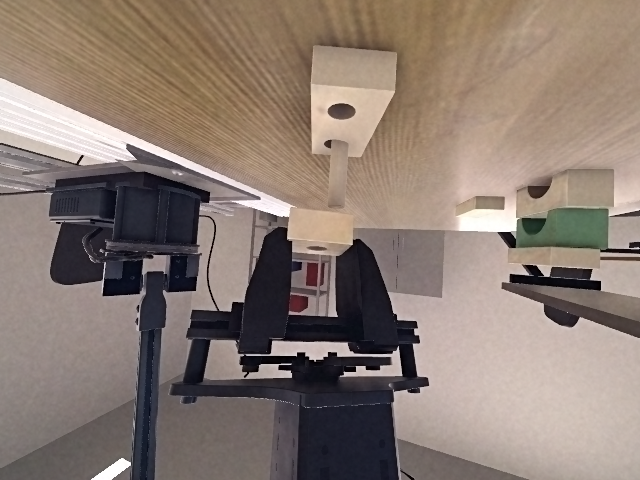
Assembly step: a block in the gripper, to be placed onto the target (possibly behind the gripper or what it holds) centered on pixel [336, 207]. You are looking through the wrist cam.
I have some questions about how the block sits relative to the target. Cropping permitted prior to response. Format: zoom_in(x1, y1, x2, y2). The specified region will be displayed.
zoom_in(260, 180, 380, 300)
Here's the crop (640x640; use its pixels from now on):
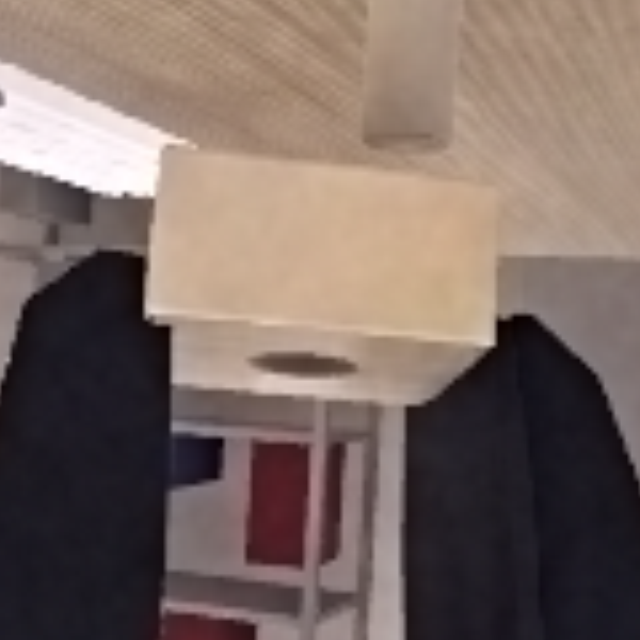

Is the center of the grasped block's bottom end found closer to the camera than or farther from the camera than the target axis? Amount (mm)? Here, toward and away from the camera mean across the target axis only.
Hard to tell from this view: probably between 12.0 mm closer and 0.0 mm. A closer look or another angle would help.
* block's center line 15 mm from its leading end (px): (301, 365)
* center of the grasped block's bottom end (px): (312, 214)
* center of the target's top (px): (406, 146)
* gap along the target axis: 7.6 mm

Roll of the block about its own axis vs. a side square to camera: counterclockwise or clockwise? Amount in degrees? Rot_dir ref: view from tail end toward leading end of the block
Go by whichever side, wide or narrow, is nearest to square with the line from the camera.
clockwise, 6.2 deg
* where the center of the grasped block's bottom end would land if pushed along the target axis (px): (316, 136)

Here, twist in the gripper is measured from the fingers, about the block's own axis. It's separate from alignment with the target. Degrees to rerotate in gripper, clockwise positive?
+9.6°

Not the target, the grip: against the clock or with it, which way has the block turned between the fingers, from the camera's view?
against
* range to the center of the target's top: 12.7 cm

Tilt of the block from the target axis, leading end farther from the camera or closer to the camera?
farther

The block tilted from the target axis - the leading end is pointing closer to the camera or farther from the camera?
farther
